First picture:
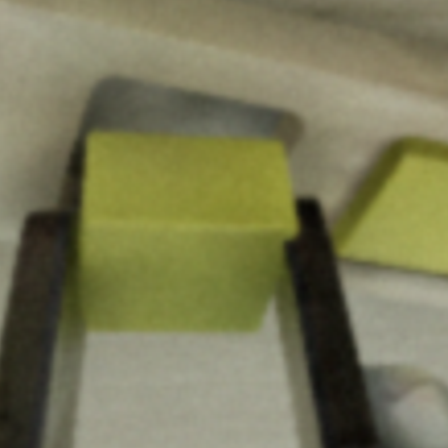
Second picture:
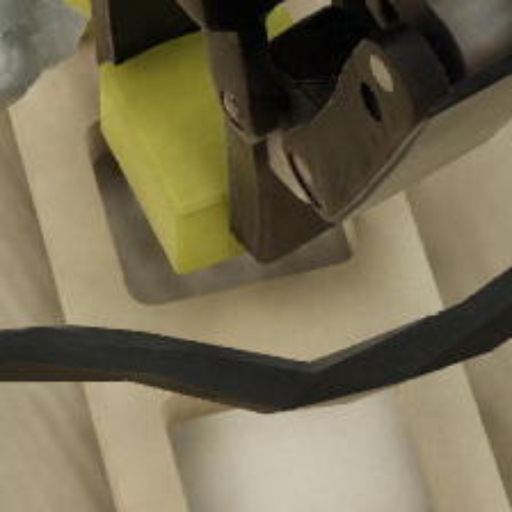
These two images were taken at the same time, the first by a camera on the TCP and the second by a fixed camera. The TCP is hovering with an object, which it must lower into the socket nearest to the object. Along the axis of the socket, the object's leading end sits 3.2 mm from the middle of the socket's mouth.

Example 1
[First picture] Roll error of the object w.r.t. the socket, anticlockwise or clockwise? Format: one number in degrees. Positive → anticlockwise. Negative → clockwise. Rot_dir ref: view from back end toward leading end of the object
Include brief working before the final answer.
Across its leading end, its midline runs from (84, 188) to (265, 195)
Matched to the socket, that would run from (86, 178) to (261, 203)
So it's rolled about 10° anticlockwise
=> 10
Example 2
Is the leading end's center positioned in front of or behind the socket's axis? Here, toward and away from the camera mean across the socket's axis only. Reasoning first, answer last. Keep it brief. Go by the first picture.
The first picture: leading end at (176, 191), socket at (175, 169)
The second picture: leading end at (230, 171), socket at (220, 189)
Let g be the gap along the axis, d the offset away from the first picture's camera, and s the offset to the right in the first picture
s ≈ 0.0 mm
In the first picture it looks 3.7 mm out along the axis: 0.76 g + 0.65 d = 3.7
In the second picture it looks 1.6 mm across the axis (right is positive): 0.88 d - 0.47 s = 1.6
Solving: g = 3.3 mm, d = 1.8 mm
=> behind
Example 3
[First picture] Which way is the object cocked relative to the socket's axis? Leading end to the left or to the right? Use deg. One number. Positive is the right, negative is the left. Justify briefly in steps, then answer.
Leading end at (176, 191)
10 mm back along its center line: (178, 245)
If it were straight, that would be at (176, 244)
The difference has a component of 1.4 px to the right
At about 6.37 px/mm, that's 1.4 / 6.37 = 0.2 mm
Its back end leans asin(0.2 / 10) = 1° that way, so its leading end points to the left
=> -1
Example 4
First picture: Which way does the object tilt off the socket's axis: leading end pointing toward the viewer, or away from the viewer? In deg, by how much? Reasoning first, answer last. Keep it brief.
If it were straight, the object would be seen about 51° from end-on
It's seen about 55° from end-on
Its back end leans 55 - 51 = 4° away from the viewer, so its leading end points toward the viewer
=> toward, 4°
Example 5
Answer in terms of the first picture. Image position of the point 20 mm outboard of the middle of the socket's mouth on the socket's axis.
(176, 276)
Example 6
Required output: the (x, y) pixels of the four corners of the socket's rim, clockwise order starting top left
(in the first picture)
(96, 71), (312, 116), (239, 247), (51, 217)
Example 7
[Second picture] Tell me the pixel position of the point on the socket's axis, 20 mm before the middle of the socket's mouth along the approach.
(216, 113)
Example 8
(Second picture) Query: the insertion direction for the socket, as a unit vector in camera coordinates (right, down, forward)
[0.04, 0.53, 0.85]
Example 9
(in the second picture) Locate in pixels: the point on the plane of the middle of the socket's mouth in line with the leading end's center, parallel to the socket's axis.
(231, 183)
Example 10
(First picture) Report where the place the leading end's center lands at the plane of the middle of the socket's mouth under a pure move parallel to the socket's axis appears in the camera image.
(176, 176)
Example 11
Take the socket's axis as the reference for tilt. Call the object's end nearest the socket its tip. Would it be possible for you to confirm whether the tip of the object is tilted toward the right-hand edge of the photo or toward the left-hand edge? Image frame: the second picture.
It is tilted toward the left-hand edge.
